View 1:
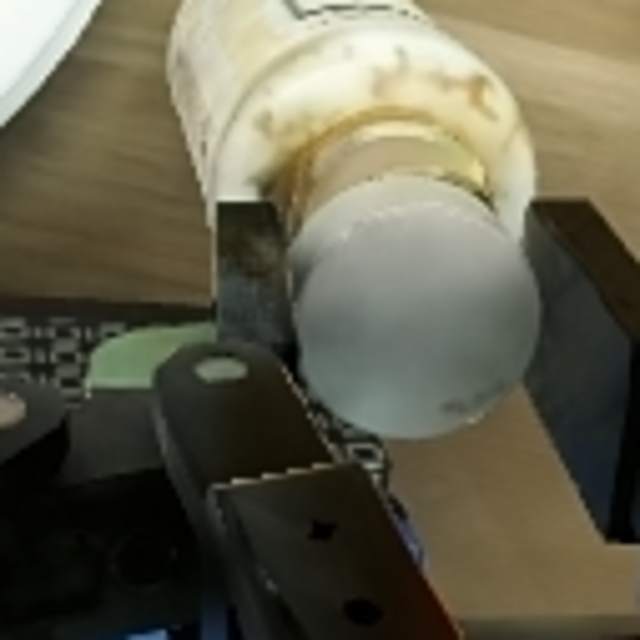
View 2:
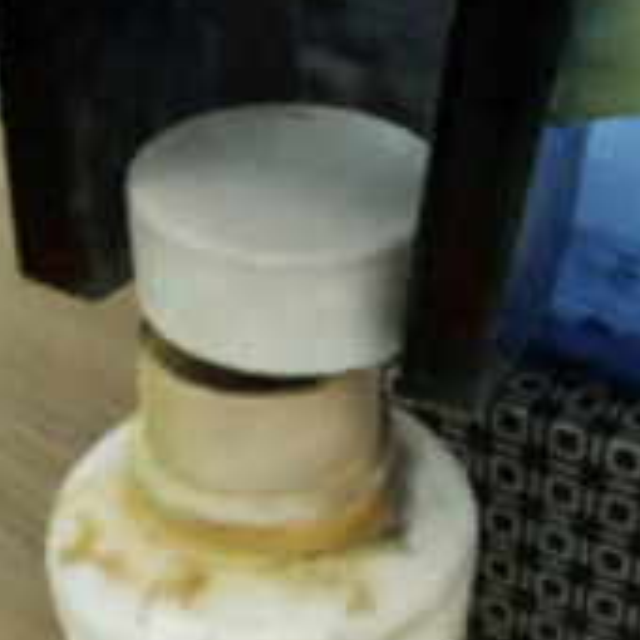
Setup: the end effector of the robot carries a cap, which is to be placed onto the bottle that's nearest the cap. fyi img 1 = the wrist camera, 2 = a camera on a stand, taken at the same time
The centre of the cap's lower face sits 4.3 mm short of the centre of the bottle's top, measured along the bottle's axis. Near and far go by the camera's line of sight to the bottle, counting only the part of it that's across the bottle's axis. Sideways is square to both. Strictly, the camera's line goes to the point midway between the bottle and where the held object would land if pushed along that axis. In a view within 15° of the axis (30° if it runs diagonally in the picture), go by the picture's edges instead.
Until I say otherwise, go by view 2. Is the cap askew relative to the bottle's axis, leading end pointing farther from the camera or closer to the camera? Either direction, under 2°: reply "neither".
Farther
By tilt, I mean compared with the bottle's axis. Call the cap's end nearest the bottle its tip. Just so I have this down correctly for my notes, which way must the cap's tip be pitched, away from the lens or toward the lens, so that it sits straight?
Toward
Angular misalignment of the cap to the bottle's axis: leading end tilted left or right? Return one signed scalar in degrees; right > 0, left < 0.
-1
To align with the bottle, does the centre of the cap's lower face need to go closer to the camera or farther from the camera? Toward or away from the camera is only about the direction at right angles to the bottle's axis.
Closer
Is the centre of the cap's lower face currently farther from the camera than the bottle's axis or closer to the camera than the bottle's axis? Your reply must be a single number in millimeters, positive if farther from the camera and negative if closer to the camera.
1.2
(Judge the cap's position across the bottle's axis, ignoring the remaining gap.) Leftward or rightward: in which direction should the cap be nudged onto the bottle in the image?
Leftward
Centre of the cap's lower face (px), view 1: (398, 292)
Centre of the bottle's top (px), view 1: (413, 254)
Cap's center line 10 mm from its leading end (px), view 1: (415, 323)
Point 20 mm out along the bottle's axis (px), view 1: (459, 327)
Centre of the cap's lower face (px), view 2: (297, 282)
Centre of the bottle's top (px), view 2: (258, 331)
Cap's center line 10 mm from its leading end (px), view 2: (296, 182)
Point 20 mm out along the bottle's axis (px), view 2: (246, 117)
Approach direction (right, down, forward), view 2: [-0.06, 0.83, 0.55]
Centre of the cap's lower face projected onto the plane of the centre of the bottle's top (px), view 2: (298, 323)
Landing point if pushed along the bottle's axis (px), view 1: (390, 277)
